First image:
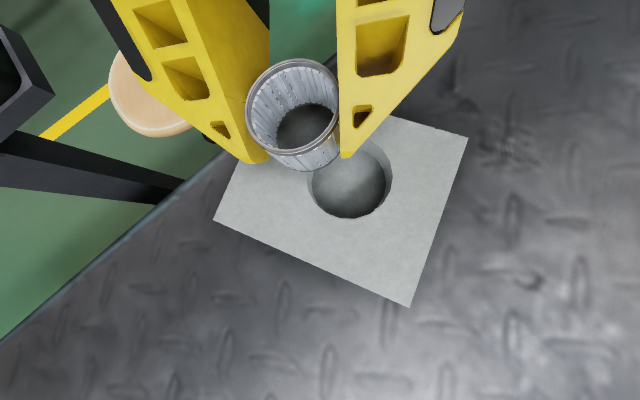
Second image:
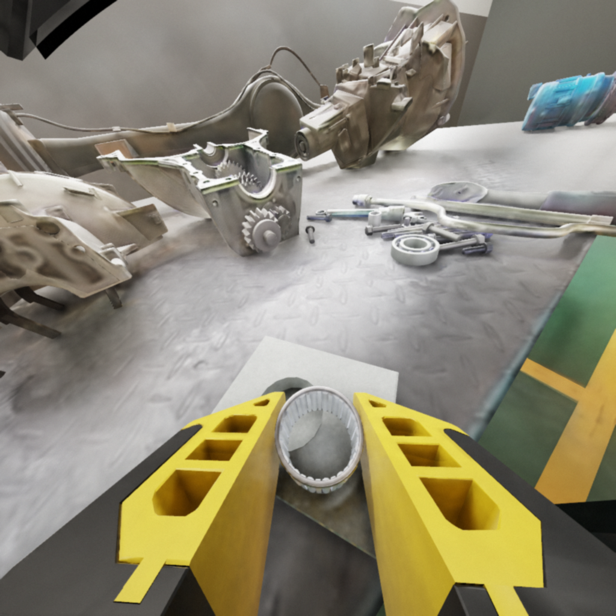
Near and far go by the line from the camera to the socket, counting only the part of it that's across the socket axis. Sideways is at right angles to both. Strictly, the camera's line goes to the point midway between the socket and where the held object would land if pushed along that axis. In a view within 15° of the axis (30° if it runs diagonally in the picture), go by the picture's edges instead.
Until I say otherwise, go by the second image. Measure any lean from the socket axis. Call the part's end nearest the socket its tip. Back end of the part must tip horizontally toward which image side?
Left

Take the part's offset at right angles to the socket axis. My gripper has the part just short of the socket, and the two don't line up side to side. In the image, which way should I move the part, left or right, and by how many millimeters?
Left, 6 mm

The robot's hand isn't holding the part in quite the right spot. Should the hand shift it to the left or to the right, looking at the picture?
It should shift it to the left.

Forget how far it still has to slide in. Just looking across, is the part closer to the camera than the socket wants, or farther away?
closer

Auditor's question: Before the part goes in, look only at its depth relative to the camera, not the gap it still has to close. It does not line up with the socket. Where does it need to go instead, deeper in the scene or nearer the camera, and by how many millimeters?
Deeper in the scene, 23 mm

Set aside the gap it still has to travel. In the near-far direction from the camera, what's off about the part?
It's too near the camera.
